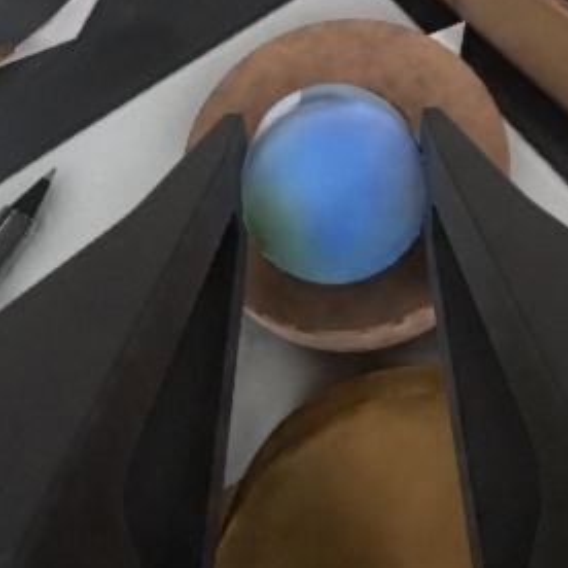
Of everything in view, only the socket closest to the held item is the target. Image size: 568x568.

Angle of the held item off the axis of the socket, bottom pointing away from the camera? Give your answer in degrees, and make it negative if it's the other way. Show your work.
Bottom at (332, 169)
10 mm back along its center line: (335, 188)
If it were straight, that would be at (324, 144)
The difference has a component of 39.1 px closer to the camera
At about 6.15 px/mm, that's 39.1 / 6.15 = 6.4 mm
Its back end leans asin(6.4 / 10) = 40° that way, so its bottom points farther from the camera
Answer: 40
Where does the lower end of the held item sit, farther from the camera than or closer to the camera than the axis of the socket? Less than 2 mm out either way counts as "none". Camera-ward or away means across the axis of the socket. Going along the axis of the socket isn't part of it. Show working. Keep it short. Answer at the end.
Bottom at (332, 169), socket at (342, 155)
Gap along the axis ≈ 14.0 mm
Pushed straight in, it lands at (343, 198)
Its miss has a component of 40.4 px closer to the camera
Scale that way ≈ 5.18 px/mm
Offset = 40.4 / 5.18 = 7.8 mm
Answer: closer
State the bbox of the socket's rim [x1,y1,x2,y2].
[265, 85, 420, 234]
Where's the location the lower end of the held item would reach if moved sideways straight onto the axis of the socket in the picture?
(332, 123)
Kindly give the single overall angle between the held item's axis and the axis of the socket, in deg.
40
